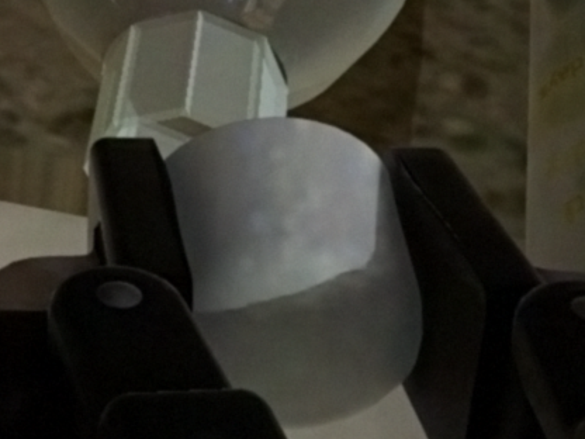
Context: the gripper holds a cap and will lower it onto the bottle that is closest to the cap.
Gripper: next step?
Tilt the cap's back end 11° left and 2° away from the camera, pivoting on its leading end. Shift the cap 10 mm left and 2 mm away from the camera. Then push it straight on.
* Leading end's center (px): [265, 208]
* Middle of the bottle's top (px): [180, 179]
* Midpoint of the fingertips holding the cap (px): [260, 212]
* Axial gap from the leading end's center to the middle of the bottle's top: 5 mm
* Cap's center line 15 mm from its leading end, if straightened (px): [257, 309]
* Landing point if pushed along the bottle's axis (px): [268, 176]
